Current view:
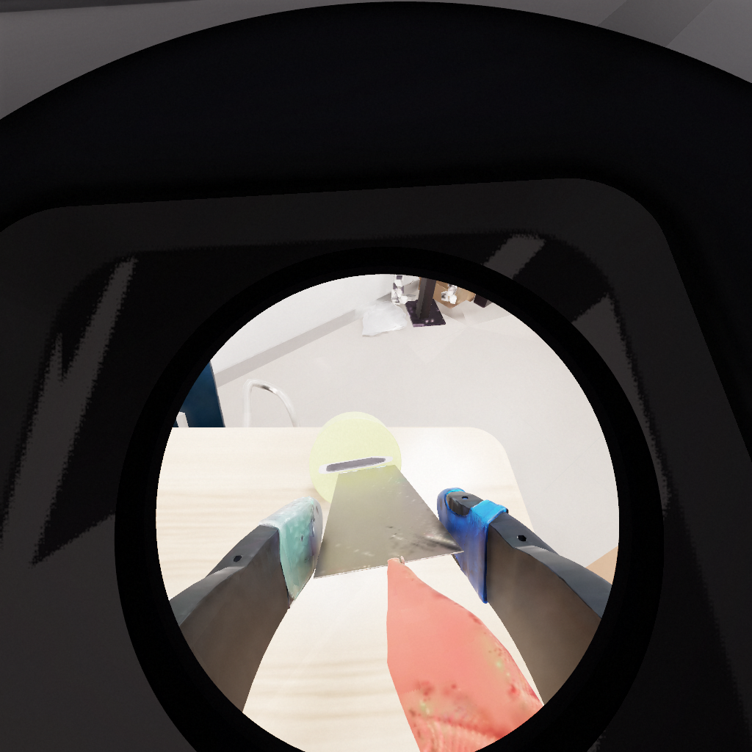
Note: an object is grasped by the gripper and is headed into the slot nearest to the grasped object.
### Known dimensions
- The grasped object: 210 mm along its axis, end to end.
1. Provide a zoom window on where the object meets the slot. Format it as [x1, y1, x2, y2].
[220, 410, 470, 660]
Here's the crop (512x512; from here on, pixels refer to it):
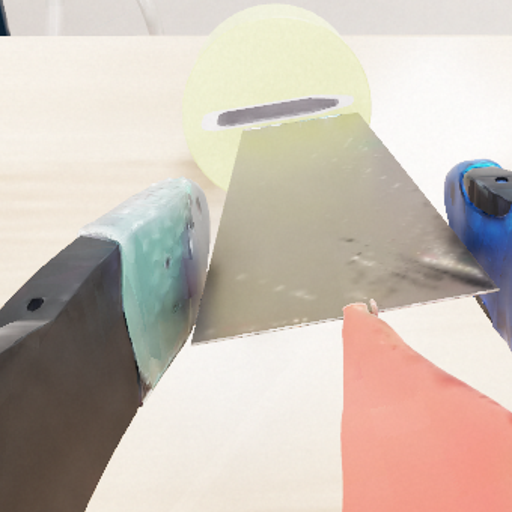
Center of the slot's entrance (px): (278, 110)
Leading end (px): (300, 121)
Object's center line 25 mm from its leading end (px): (305, 134)
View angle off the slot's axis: 17°
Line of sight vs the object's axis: 10°
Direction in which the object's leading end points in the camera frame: [-0.10, 0.12, 0.99]
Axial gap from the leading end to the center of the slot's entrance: 20 mm
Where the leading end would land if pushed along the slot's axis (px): (296, 106)
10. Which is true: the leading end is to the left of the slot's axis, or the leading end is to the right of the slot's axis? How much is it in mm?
8 mm right
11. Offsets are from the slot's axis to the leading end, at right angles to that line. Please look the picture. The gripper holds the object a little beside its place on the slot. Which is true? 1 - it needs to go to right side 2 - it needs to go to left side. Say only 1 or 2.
2
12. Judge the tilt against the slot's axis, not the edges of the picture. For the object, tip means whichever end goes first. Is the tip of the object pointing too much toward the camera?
No
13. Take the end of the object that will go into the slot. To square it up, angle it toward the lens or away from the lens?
Toward the lens
